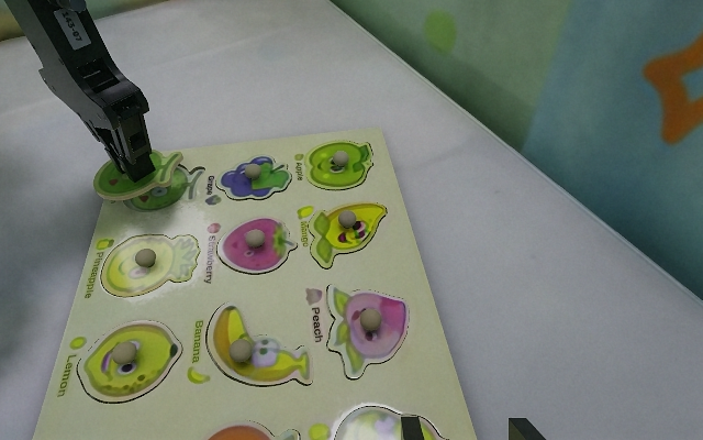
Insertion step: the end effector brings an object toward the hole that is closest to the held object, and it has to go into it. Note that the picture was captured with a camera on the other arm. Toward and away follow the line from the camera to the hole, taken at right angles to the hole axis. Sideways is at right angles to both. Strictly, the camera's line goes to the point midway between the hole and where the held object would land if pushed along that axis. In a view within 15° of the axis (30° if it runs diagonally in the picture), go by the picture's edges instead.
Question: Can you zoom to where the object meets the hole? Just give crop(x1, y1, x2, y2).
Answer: crop(60, 100, 260, 300)
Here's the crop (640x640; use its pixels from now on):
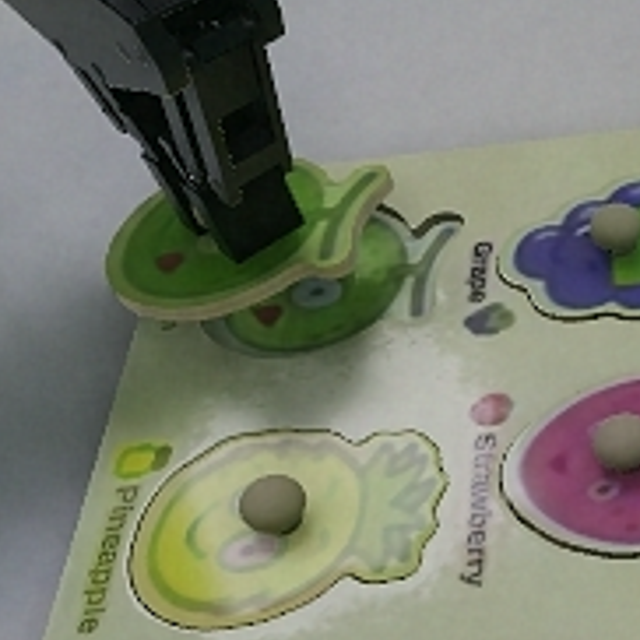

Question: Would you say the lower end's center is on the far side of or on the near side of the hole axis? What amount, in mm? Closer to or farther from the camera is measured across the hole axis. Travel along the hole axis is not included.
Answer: 3 mm to the near side

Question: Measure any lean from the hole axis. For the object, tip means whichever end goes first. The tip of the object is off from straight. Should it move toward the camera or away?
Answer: away

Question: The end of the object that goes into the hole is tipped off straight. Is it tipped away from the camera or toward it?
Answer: toward
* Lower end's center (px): (258, 234)
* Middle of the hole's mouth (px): (334, 268)
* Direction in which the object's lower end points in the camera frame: [0.08, 0.70, 0.71]
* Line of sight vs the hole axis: 50.0 deg
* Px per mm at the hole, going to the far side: 2.7
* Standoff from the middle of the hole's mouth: 20 mm
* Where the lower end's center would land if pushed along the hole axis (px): (290, 294)
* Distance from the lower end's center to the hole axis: 12 mm
